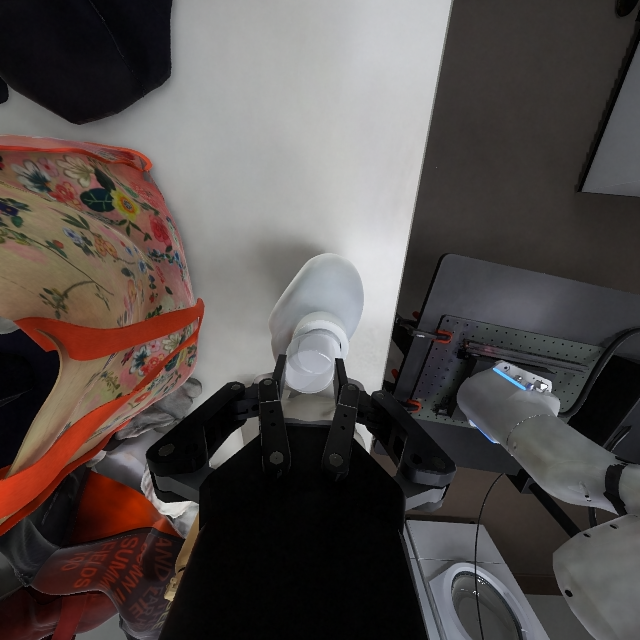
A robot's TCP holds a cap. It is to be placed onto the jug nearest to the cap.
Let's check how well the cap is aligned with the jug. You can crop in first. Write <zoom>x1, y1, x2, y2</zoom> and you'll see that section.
<zoom>250, 310, 350, 410</zoom>
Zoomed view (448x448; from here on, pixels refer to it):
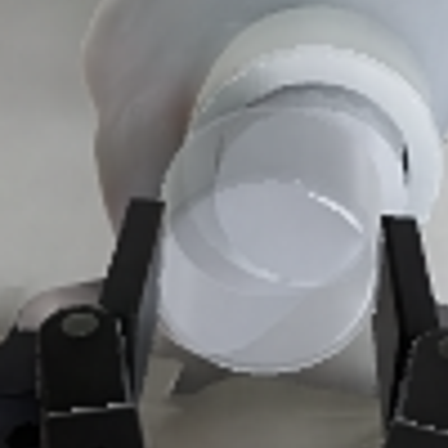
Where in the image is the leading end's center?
(272, 204)
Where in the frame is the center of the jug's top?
(310, 197)
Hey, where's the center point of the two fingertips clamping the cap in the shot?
(269, 248)
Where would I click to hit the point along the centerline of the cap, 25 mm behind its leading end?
(268, 277)
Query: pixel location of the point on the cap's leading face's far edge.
(269, 297)
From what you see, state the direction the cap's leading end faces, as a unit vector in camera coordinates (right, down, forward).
[-0.01, -0.39, 0.92]
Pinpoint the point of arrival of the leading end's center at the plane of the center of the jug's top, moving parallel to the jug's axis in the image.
(272, 197)
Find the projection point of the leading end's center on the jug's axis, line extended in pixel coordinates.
(310, 204)
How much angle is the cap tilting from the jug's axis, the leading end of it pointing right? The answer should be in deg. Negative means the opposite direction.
0
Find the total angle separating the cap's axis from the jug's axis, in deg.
4°
